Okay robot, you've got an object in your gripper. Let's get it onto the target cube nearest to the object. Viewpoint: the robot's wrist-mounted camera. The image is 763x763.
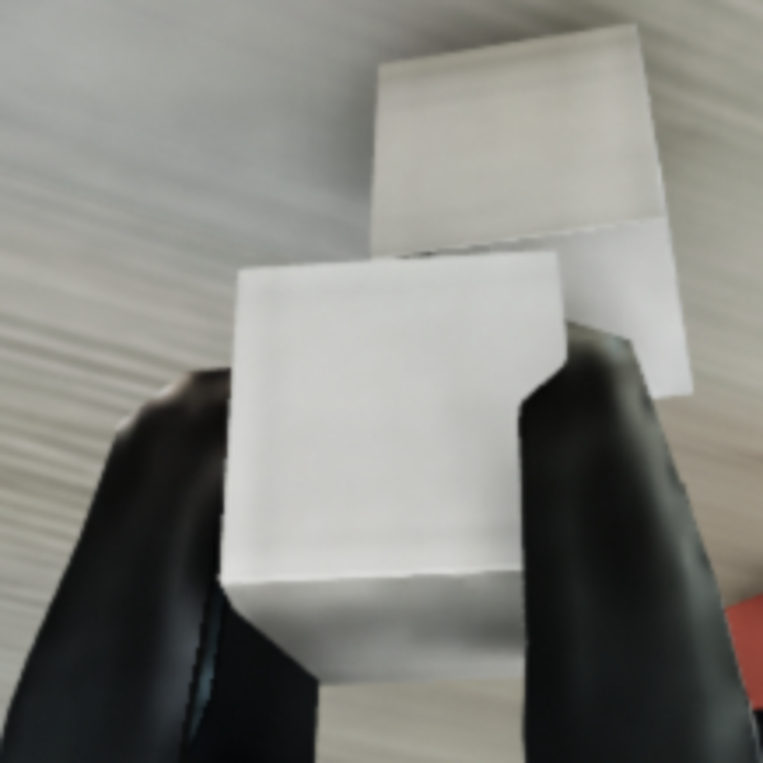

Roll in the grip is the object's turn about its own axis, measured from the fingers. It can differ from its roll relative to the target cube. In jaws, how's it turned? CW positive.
+12.4°

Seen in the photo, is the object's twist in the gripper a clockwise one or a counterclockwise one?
It's a clockwise twist.

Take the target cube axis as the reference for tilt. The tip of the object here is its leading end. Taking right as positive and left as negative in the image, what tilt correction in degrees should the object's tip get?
1.7°

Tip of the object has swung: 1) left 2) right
1

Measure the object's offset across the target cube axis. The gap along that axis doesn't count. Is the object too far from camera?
No

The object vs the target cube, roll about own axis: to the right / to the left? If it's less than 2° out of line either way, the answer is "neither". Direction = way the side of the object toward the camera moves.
right

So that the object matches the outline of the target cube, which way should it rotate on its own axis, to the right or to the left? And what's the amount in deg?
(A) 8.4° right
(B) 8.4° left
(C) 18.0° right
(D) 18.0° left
B

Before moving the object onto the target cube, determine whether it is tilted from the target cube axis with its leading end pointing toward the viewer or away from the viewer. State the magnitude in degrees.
toward, 9.1°

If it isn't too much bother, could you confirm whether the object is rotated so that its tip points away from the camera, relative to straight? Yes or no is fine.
No

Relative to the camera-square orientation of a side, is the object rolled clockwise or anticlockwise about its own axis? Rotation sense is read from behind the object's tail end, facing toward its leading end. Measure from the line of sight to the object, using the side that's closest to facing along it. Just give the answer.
anticlockwise

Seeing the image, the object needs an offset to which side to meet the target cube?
The right

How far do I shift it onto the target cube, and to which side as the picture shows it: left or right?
12.7 mm to the right

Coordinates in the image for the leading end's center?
(409, 334)

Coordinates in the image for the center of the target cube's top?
(538, 331)

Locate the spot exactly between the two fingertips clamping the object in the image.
(420, 402)

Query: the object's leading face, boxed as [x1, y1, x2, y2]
[237, 247, 557, 406]

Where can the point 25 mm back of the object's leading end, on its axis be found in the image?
(415, 592)

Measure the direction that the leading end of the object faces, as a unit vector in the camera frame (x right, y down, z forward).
[-0.02, -0.80, 0.60]

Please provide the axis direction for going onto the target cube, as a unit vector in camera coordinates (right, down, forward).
[0.02, -0.69, 0.72]

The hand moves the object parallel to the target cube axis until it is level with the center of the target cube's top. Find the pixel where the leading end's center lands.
(410, 297)

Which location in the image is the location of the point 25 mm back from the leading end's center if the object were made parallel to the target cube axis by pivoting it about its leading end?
(404, 573)

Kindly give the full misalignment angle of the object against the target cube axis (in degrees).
9.2°
